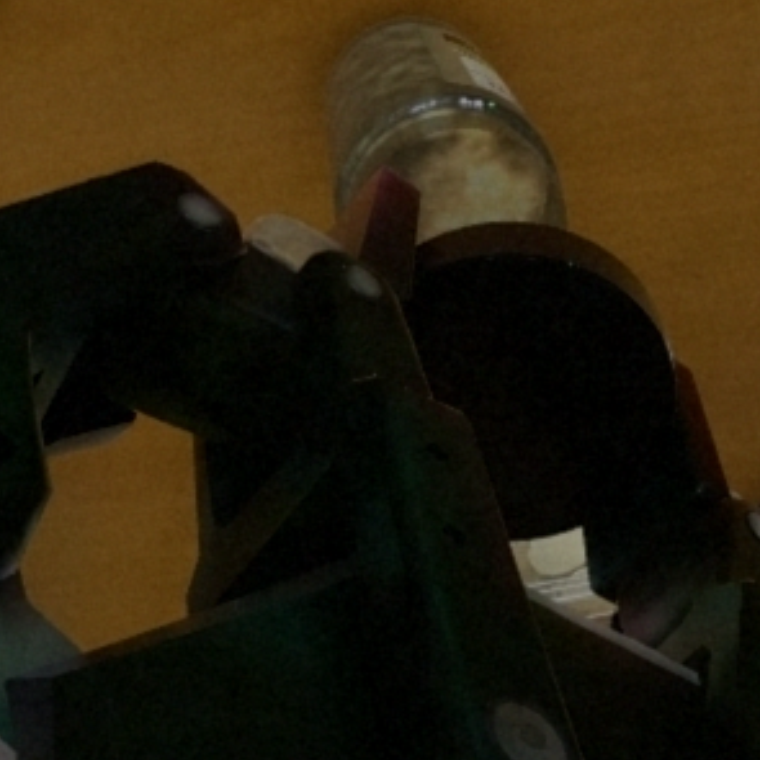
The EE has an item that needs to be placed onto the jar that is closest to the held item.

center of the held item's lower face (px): (507, 369)
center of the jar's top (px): (459, 234)
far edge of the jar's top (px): (494, 327)
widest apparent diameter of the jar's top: 221 px
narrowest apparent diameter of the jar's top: 201 px
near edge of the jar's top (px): (423, 135)
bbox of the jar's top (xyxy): [349, 128, 568, 334]
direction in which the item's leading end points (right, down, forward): [-0.06, -0.40, 0.92]
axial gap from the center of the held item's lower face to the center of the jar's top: 36.9 mm
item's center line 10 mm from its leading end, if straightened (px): (521, 407)
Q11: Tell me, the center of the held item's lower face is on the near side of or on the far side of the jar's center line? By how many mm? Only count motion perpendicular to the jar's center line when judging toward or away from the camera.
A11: far side, 4.7 mm
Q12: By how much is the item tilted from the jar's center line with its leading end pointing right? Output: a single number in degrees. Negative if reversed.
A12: +9
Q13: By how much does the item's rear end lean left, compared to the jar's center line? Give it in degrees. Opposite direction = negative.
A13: +9
